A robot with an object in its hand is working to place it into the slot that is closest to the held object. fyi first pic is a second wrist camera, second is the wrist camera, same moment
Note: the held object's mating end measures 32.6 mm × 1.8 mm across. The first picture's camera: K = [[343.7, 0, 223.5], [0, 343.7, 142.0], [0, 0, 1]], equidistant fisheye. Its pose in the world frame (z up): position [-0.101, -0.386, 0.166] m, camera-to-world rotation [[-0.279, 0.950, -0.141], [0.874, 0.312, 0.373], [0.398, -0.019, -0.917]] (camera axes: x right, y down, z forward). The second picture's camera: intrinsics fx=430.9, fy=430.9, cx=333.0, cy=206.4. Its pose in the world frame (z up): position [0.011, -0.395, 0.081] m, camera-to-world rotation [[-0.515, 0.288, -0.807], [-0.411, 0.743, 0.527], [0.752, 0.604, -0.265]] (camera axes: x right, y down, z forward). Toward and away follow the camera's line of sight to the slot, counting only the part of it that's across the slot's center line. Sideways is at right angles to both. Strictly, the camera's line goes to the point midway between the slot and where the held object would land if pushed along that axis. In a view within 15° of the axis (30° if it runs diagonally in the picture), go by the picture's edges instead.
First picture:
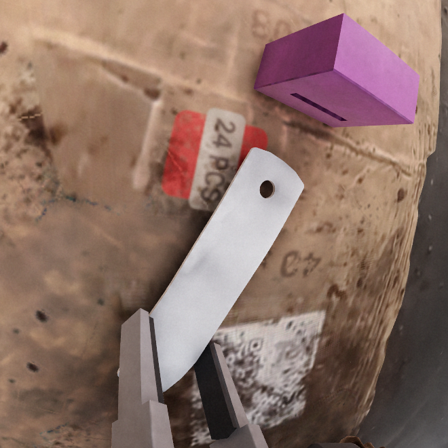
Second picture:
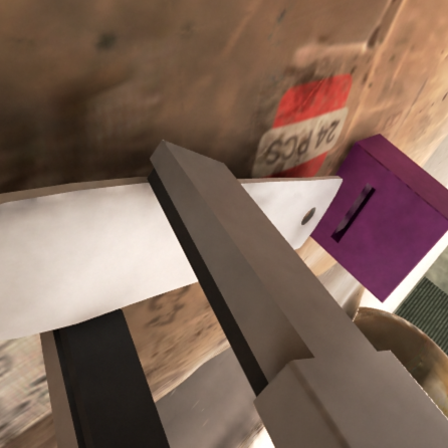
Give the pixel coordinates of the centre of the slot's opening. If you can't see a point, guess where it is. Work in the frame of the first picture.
(320, 107)
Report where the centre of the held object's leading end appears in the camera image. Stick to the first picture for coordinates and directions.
(283, 161)
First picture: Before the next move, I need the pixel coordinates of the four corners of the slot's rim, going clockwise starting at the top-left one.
(289, 94), (296, 92), (347, 120), (340, 121)
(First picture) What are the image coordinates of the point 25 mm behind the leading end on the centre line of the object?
(255, 208)
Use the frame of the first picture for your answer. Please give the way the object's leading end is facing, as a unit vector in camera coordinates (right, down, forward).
[0.52, -0.81, 0.26]
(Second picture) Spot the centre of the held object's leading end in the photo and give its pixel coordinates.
(322, 212)
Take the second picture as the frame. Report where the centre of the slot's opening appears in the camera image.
(352, 214)
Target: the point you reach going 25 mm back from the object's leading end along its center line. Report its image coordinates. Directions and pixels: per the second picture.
(293, 218)
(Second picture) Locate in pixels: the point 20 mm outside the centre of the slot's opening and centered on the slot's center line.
(329, 228)
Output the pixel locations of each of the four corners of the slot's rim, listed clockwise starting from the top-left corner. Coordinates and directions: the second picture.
(367, 182), (375, 189), (337, 243), (330, 236)
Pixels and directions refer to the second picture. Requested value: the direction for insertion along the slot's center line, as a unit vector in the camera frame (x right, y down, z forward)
[0.52, -0.29, 0.81]
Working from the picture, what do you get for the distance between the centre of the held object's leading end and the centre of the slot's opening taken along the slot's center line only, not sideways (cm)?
3.1
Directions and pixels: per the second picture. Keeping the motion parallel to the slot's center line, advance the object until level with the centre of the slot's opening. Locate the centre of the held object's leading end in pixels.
(358, 192)
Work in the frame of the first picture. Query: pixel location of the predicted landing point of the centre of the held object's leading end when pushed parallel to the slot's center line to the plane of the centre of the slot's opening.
(299, 99)
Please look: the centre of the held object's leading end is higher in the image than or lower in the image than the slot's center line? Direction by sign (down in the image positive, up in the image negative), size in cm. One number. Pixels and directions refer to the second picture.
-0.7
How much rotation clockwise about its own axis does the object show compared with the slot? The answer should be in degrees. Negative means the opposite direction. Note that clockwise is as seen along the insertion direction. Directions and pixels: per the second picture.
-6
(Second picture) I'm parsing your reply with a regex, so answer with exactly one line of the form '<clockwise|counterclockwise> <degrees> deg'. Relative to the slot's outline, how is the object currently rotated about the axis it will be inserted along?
counterclockwise 6 deg
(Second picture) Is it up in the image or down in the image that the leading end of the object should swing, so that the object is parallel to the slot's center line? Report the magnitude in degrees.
7° up
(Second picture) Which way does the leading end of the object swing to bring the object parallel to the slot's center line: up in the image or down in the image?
Up
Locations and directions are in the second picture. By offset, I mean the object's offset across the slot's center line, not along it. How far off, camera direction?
9 mm too close to the camera.
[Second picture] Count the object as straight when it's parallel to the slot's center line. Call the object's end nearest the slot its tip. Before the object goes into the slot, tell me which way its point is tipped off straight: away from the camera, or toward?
Away
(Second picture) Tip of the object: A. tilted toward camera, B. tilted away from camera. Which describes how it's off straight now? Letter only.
B
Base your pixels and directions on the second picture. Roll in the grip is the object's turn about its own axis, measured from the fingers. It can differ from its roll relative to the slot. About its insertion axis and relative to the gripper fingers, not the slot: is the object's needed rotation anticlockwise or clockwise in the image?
clockwise
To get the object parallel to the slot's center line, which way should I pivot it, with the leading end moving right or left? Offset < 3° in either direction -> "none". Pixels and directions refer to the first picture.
Left
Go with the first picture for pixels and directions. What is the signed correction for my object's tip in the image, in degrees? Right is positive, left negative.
-14°
